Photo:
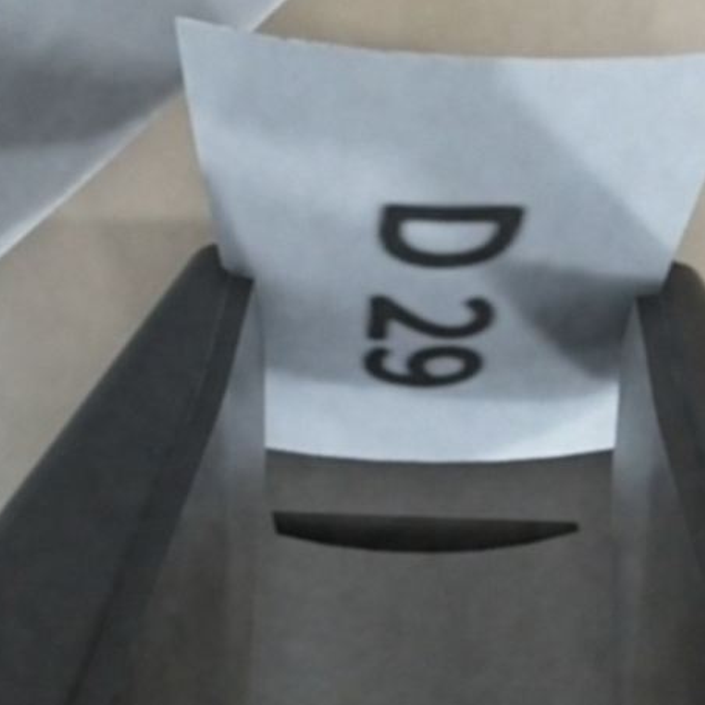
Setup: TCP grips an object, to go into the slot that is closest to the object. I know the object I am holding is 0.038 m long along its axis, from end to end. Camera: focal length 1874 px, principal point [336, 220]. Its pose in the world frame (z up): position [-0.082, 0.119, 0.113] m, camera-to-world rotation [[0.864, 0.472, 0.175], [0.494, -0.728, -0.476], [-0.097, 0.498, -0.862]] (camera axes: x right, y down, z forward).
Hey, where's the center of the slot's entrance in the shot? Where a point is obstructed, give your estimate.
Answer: [423, 534]
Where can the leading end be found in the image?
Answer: [432, 456]
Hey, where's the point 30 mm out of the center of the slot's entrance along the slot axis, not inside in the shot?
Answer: [397, 327]
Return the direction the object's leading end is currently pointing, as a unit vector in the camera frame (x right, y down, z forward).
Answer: [0.01, 0.47, 0.88]
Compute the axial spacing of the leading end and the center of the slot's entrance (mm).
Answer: 22.8 mm
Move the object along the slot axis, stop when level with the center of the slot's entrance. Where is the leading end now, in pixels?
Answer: [446, 594]
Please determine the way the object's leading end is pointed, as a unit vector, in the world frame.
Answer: [0.38, -0.76, -0.53]
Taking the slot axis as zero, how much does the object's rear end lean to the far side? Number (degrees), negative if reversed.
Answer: -1.3
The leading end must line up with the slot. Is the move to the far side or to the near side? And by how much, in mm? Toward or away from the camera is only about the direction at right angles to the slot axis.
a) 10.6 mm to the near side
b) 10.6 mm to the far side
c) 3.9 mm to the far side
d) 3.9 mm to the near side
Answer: c
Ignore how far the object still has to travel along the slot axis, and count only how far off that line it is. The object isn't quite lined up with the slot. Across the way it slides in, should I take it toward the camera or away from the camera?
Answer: away
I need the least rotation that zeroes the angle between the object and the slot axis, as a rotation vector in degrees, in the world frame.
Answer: [1, -2, 4]
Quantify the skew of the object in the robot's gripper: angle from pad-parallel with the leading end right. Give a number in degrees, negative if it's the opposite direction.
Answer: -1.8
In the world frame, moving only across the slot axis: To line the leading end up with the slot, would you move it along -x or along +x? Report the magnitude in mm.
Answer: -x, 2.3 mm
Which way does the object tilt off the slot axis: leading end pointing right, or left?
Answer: Left
